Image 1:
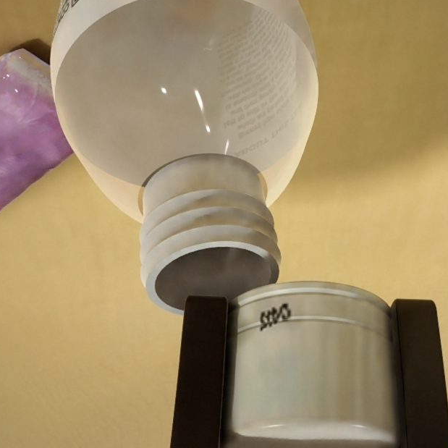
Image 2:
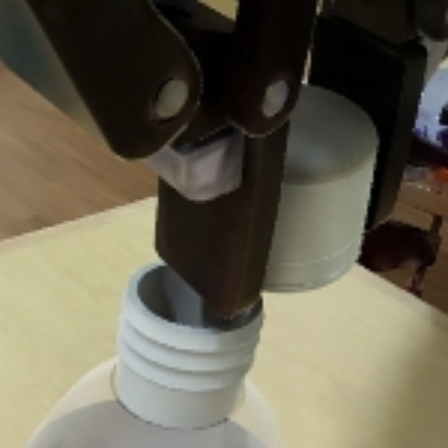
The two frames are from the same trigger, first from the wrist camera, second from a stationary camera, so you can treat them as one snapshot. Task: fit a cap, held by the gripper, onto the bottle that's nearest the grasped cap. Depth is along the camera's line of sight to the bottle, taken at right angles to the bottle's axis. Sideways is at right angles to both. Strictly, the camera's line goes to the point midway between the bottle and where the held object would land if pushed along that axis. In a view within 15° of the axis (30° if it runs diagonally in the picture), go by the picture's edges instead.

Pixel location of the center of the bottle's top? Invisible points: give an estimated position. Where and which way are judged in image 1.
(214, 281)
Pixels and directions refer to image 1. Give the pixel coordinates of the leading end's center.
(307, 319)
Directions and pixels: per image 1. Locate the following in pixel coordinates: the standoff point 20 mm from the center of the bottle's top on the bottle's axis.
(226, 382)
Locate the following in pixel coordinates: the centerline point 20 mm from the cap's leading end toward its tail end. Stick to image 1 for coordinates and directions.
(307, 430)
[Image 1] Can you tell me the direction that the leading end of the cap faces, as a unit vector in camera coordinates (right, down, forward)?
[-0.01, -0.79, 0.61]
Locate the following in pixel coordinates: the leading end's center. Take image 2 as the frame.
(277, 233)
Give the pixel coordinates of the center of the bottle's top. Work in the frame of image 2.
(195, 293)
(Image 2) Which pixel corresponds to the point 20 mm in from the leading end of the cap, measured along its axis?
(289, 140)
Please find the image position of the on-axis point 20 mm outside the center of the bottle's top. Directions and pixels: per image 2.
(211, 191)
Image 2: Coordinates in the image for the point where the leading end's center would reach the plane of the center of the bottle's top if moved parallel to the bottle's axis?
(269, 276)
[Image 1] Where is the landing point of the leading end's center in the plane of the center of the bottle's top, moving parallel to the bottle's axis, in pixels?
(298, 279)
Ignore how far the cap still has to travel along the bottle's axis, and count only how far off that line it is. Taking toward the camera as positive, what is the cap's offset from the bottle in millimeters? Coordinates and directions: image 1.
-4.8 mm
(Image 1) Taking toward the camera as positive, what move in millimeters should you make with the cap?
4.8 mm
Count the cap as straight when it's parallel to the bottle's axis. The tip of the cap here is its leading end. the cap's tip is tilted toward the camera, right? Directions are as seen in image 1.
yes
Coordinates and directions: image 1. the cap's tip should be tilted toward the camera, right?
no
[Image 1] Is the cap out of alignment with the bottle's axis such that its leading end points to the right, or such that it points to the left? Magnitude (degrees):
right, 11.3°
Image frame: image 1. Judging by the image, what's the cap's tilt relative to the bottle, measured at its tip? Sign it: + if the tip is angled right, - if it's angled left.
11.3°
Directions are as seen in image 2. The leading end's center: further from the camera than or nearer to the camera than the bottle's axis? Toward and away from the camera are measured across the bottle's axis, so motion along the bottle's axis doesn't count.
further
